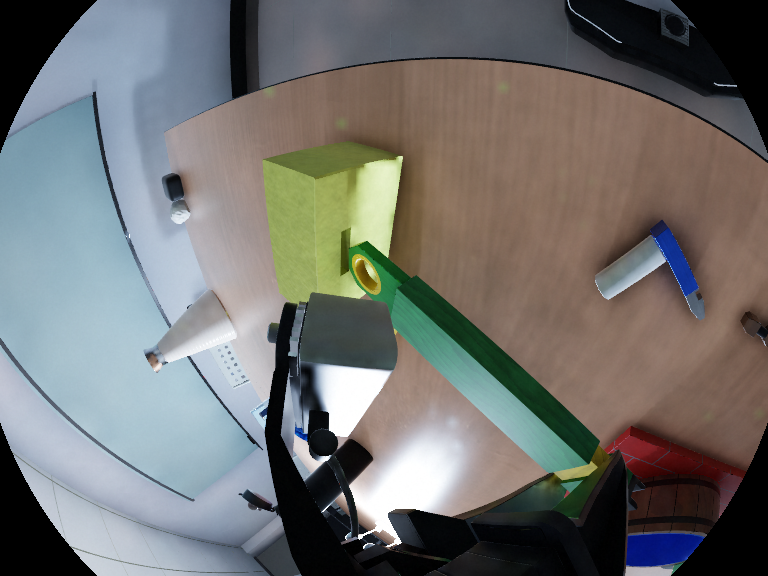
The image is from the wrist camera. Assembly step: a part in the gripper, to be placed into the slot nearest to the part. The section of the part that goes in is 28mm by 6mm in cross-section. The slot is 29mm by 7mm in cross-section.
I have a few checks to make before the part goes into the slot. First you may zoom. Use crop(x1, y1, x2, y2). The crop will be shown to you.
crop(300, 130, 600, 430)
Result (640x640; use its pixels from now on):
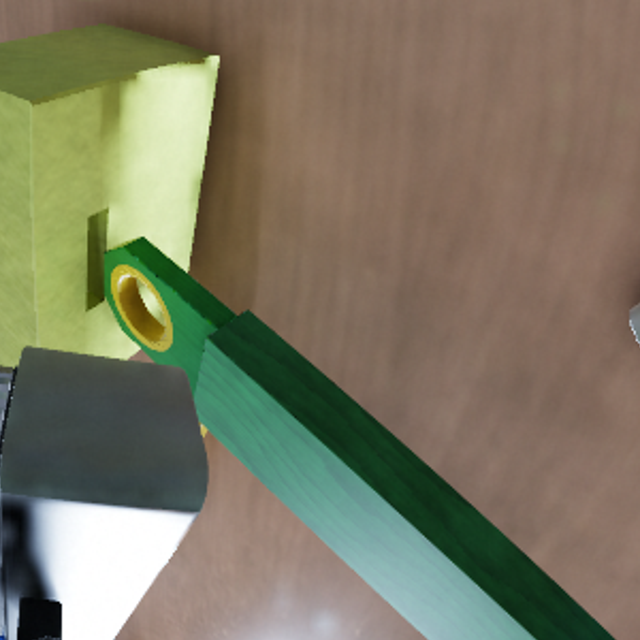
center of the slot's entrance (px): [96, 261]
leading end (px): [113, 268]
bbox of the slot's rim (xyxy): [86, 207, 108, 312]
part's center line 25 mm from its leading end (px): [182, 332]
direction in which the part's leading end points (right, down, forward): [-0.67, -0.62, 0.42]
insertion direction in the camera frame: [-0.78, -0.48, 0.41]
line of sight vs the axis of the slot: 55°
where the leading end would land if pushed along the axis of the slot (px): [91, 256]
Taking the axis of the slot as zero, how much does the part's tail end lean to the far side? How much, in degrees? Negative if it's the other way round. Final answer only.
-1
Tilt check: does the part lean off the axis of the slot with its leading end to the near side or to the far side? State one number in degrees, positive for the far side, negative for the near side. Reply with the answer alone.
1
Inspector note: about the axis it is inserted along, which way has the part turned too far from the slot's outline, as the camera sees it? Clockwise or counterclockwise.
counterclockwise
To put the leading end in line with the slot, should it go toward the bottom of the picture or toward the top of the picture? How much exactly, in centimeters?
0.1 cm down
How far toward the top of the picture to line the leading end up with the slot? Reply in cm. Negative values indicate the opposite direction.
-0.1
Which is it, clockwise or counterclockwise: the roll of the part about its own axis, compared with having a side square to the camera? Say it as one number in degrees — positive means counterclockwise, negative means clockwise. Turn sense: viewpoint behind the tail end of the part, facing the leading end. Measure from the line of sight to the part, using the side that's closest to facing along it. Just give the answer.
-32
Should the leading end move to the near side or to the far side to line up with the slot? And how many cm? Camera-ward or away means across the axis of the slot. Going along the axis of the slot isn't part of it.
0.3 cm to the far side
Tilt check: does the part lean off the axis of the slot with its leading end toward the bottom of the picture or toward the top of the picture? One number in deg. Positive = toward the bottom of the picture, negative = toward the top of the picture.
-10
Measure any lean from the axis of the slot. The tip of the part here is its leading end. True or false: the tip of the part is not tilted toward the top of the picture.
False
